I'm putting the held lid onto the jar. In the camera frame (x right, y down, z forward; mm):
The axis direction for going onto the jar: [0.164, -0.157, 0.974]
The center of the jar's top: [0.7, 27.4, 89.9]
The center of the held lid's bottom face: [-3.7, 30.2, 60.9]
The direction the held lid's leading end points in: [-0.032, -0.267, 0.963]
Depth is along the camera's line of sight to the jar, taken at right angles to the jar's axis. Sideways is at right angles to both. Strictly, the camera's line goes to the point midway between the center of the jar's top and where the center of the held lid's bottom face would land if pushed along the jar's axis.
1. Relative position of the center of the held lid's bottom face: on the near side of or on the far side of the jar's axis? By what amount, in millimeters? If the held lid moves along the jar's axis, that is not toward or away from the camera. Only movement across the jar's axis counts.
Near side, 1.9 mm
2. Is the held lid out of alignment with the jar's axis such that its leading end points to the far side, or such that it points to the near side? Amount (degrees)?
Near side, 3 deg
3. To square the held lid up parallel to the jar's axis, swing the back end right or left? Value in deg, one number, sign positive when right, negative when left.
-13
